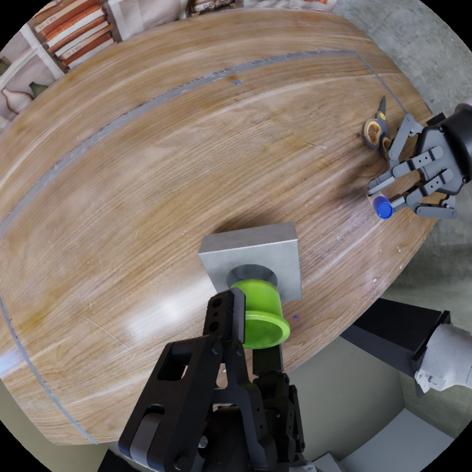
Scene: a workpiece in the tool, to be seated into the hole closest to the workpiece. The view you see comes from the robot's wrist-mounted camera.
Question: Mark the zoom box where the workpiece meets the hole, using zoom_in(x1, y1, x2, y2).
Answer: zoom_in(190, 220, 310, 340)
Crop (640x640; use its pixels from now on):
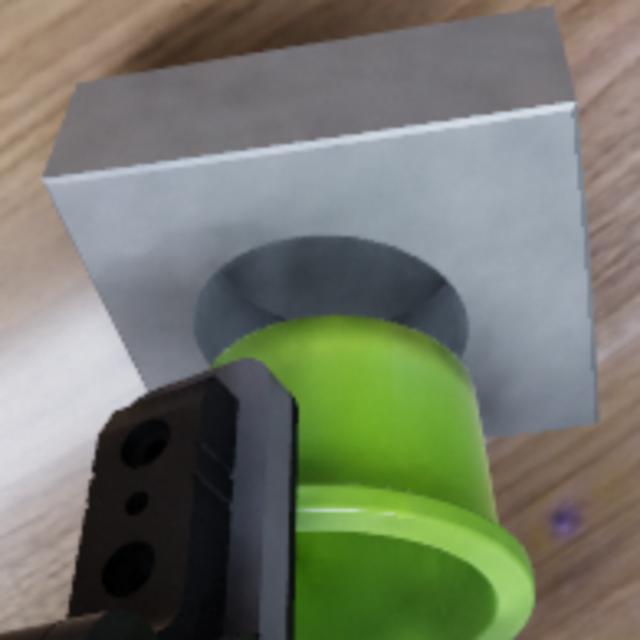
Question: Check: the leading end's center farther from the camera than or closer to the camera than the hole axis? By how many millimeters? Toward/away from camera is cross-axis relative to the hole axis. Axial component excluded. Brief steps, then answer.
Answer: Leading end at (338, 403), hole at (330, 334)
Gap along the axis ≈ 16.1 mm
Pushed straight in, it lands at (342, 322)
Its miss has a component of 12.1 px closer to the camera
Scale that way ≈ 4.14 px/mm
Offset = 12.1 / 4.14 = 2.9 mm
Answer: Closer, 2.9 mm
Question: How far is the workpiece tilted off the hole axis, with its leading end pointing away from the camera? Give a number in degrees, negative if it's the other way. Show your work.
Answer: If it were straight, the workpiece would be seen about 53° from end-on
It's seen about 52° from end-on
Its back end leans 53 - 52 = 1° closer to the camera, so its leading end points farther from the camera
Answer: +1
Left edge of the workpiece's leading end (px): (201, 397)
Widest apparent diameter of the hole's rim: 276 px
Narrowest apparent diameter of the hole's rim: 180 px
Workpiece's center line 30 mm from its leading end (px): (332, 582)
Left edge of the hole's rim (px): (192, 326)
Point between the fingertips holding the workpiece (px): (318, 531)
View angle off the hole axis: 49 degrees
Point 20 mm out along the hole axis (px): (324, 436)
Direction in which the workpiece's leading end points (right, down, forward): [0.08, -0.58, 0.81]
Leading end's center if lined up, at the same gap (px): (325, 414)
